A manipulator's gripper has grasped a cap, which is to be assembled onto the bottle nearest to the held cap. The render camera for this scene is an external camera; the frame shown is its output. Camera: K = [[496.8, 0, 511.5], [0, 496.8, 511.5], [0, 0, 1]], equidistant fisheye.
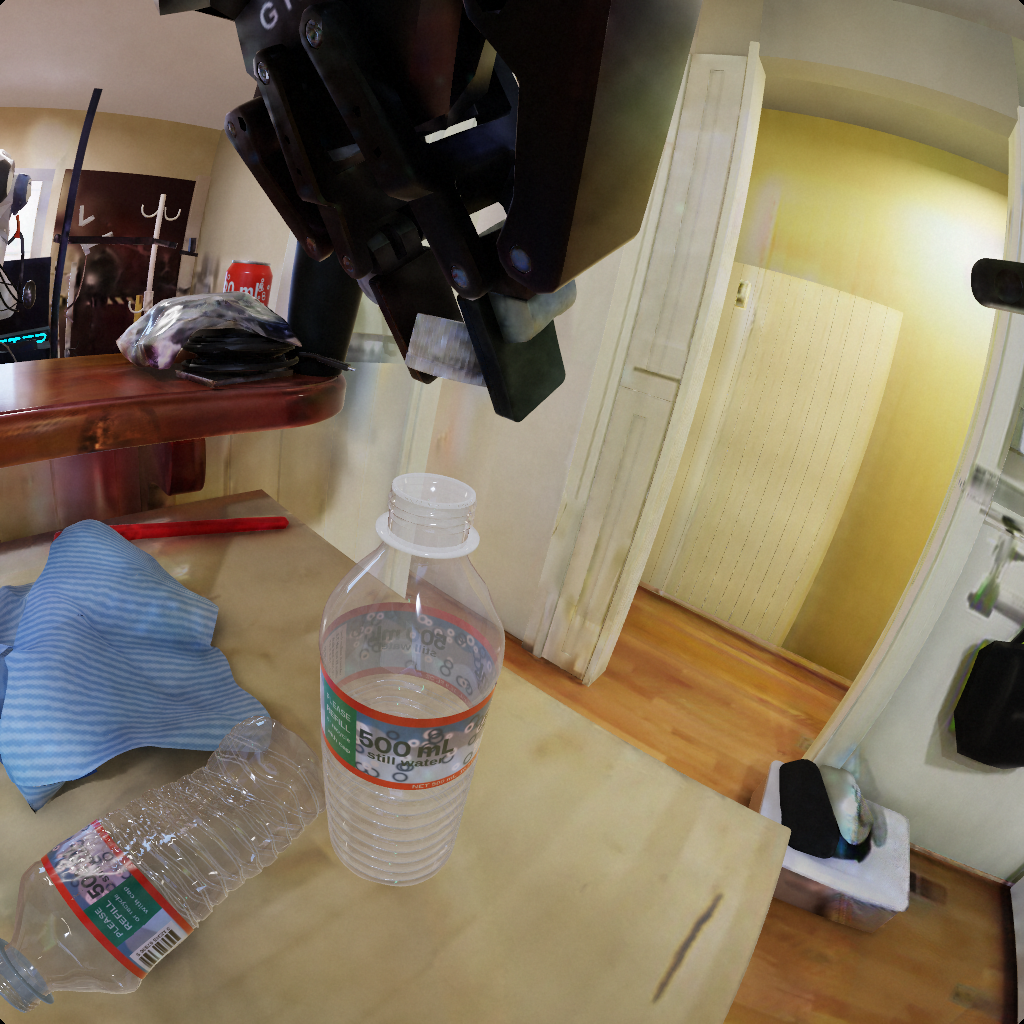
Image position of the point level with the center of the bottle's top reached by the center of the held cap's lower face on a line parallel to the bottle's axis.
(436, 486)
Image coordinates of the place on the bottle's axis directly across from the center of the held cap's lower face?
(455, 375)
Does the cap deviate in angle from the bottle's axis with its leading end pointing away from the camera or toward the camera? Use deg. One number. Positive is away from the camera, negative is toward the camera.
-1
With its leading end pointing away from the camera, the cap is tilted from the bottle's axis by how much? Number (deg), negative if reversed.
-1
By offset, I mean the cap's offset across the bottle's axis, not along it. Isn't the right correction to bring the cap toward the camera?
Yes
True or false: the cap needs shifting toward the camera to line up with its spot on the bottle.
True
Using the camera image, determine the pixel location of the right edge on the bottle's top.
(477, 494)
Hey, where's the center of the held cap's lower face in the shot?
(457, 375)
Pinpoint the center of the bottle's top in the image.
(434, 487)
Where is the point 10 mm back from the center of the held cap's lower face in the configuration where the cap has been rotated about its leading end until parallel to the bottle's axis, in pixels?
(464, 340)
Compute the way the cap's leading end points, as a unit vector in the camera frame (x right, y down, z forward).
[-0.26, 0.90, 0.34]
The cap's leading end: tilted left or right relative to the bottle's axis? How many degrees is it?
3° left
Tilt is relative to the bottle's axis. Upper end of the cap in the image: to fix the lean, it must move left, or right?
left
